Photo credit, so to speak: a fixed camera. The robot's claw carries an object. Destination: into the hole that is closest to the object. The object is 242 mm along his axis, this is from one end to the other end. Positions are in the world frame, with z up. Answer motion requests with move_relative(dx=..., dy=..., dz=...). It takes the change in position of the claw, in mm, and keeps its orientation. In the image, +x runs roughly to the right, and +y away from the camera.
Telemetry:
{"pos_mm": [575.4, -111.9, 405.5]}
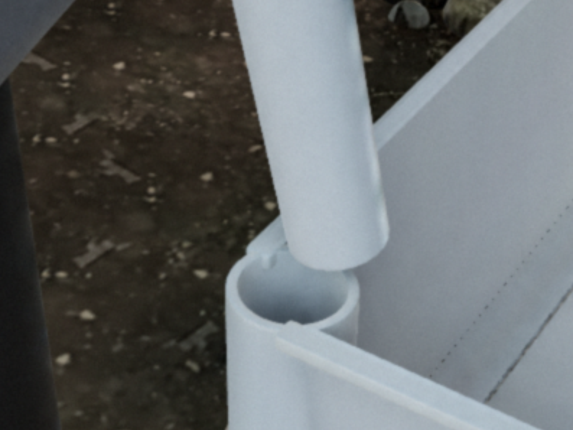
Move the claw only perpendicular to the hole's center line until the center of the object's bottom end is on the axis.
move_relative(dx=-5.5, dy=-7.9, dz=0.0)
